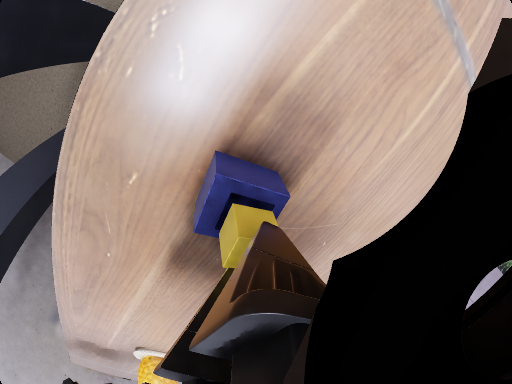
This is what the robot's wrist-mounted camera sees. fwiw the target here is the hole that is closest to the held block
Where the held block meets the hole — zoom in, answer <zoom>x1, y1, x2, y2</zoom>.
<zoom>200, 160, 310, 270</zoom>
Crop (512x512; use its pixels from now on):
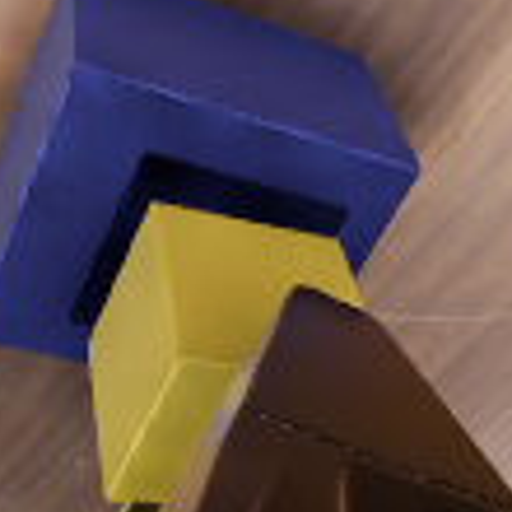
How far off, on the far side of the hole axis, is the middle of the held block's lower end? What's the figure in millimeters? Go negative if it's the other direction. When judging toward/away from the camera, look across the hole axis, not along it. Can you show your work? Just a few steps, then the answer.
Leading end at x=210, y=292, hole at x=206, y=267
Gap along the axis ≈ 4.7 mm
Pushed straight in, it lands at x=205, y=268
Its miss has a component of 0.7 px away from the camera
Scale that way ≈ 5.95 px/mm
Offset = 0.7 / 5.95 = 0.1 mm
Answer: 0.1
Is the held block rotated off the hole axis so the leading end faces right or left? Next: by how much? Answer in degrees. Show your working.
Leading end at x=210, y=292
10 mm back along its center line: x=224, y=351
If it were straight, that would be at x=222, y=348
The difference has a component of 0.9 px right
At about 8.58 px/mm, that's 0.9 / 8.58 = 0.1 mm
Its tail end leans asin(0.1 / 10) = 1° that way, so its leading end points left
Answer: left, 1°
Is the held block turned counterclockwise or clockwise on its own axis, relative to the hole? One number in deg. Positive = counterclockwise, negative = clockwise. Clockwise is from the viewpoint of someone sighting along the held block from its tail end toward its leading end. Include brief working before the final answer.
Across its leading end, its midline runs from x=116, y=275 to x=298, y=307
Matched to the hole, that would run from x=117, y=272 to x=297, y=310
So it's rolled about 2° counterclockwise
Answer: 2
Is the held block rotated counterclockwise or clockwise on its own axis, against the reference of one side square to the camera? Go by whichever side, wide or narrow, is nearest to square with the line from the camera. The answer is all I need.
clockwise
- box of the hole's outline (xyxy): [66, 150, 352, 363]
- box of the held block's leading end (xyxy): [86, 198, 340, 370]
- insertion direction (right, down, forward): [-0.18, -0.55, 0.82]
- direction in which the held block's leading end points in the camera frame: [-0.19, -0.59, 0.78]
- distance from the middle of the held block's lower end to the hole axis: 0.2 mm
